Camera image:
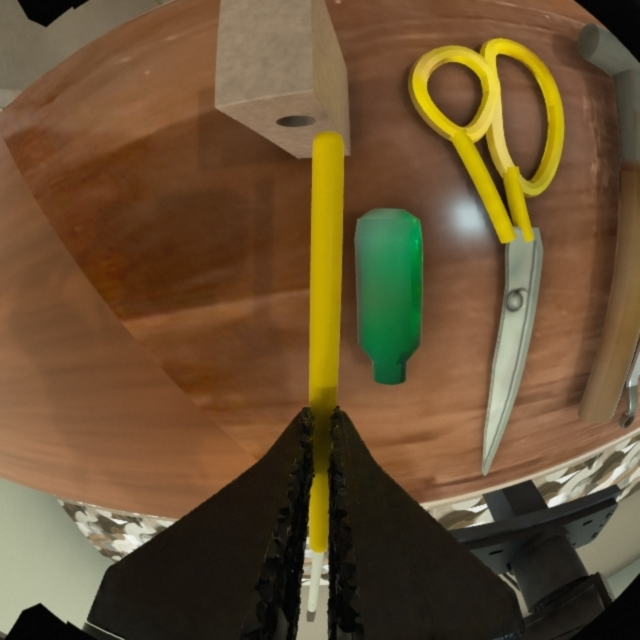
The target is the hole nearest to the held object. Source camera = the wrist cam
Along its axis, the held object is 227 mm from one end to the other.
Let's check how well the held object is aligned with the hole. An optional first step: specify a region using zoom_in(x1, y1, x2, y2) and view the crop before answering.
zoom_in(260, 50, 440, 230)
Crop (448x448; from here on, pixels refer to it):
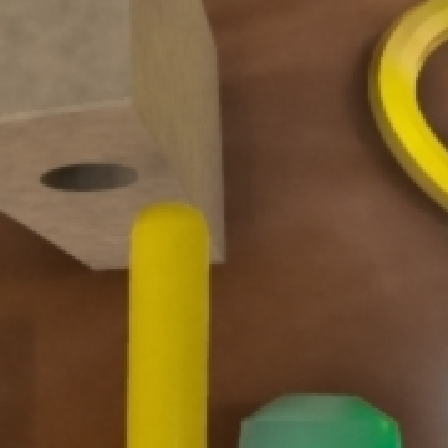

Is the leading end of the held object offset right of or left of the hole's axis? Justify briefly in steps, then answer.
Leading end at (170, 207), hole at (90, 178)
Gap along the axis ≈ 5.8 mm
Pushed straight in, it lands at (169, 157)
Its miss has a component of 79.8 px right
Scale that way ≈ 9.28 px/mm
Offset = 79.8 / 9.28 = 8.6 mm
So: Right

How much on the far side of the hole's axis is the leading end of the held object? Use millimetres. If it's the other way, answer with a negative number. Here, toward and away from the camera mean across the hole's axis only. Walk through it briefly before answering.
Leading end at (170, 207), hole at (90, 178)
Gap along the axis ≈ 5.8 mm
Pushed straight in, it lands at (169, 157)
Its miss has a component of 18.1 px toward the camera
Scale that way ≈ 2.77 px/mm
Offset = 18.1 / 2.77 = 6.5 mm
So: -6.5

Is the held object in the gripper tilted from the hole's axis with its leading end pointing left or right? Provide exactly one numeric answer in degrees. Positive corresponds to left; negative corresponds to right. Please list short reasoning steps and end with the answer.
Leading end at (170, 207)
10 mm back along its center line: (168, 296)
If it were straight, that would be at (173, 298)
The difference has a component of 5.8 px left
At about 9.76 px/mm, that's 5.8 / 9.76 = 0.6 mm
Its tail end leans asin(0.6 / 10) = 3° that way, so its leading end points right
So: -3

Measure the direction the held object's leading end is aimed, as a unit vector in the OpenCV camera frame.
[0.03, -0.97, -0.24]

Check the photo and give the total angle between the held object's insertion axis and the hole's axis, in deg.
5 degrees
